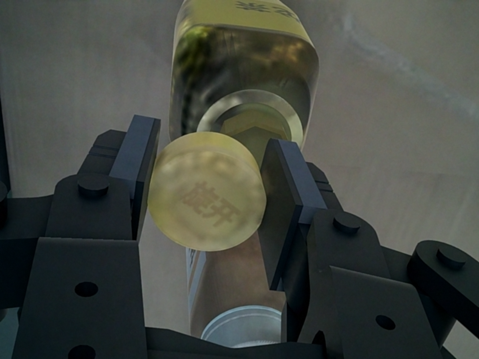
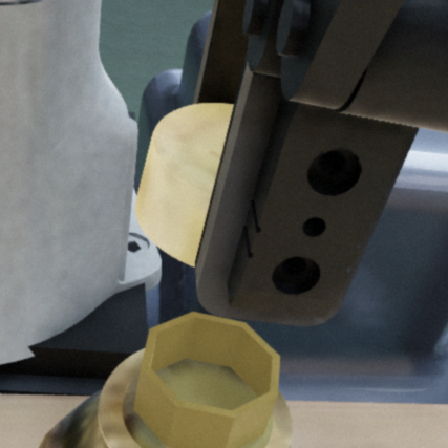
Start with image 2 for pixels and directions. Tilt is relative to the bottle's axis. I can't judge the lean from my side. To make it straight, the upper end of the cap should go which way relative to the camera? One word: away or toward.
toward

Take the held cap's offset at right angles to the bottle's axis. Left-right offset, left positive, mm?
3.9 mm

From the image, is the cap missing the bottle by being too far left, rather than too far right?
Yes

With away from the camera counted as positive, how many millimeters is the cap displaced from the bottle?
15.1 mm
